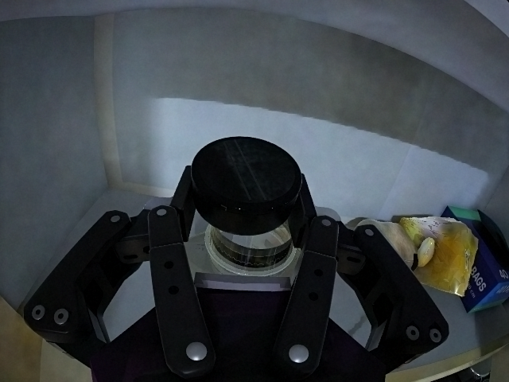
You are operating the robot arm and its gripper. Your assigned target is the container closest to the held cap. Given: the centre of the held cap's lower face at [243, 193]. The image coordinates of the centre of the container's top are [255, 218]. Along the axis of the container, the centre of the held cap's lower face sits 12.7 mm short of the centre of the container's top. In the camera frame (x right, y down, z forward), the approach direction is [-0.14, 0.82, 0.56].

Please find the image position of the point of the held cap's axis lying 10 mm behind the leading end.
[245, 180]
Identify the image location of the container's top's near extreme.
[251, 250]
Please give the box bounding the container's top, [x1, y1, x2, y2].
[211, 192, 297, 251]
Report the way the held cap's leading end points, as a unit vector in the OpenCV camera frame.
[-0.14, 0.69, 0.71]
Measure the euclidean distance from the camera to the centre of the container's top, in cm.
13.4 cm
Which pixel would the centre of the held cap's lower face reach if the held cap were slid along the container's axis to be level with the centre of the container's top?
[240, 211]
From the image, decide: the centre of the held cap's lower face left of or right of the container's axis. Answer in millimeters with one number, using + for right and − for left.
-8.6
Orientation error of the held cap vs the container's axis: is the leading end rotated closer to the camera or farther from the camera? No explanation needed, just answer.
Farther
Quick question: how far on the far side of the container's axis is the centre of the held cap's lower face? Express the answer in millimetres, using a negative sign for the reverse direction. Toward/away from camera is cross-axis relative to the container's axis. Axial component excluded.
3.5
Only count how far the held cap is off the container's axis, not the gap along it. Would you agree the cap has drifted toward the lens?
No
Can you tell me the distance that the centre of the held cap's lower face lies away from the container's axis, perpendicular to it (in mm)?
9.3
